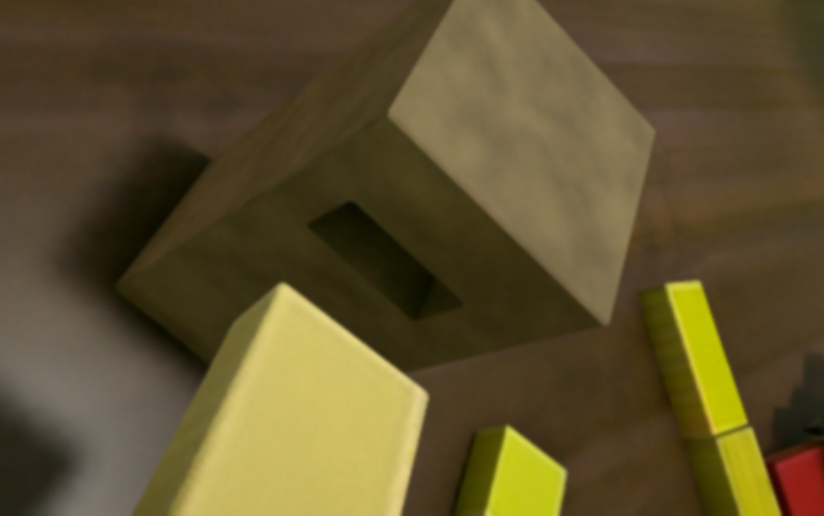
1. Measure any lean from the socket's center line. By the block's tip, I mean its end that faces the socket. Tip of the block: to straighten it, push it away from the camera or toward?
Toward

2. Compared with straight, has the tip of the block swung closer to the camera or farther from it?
farther

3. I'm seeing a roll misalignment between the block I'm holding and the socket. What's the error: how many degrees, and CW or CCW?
5.1° CCW

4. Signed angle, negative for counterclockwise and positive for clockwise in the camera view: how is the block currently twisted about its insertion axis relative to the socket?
-5.1°

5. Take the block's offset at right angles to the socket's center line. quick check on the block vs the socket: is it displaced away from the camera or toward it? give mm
toward the camera, 12.0 mm

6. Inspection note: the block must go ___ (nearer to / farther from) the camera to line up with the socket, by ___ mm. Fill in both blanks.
Farther from, 12.0 mm

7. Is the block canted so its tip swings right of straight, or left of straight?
Left

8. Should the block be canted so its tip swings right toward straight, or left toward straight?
Right
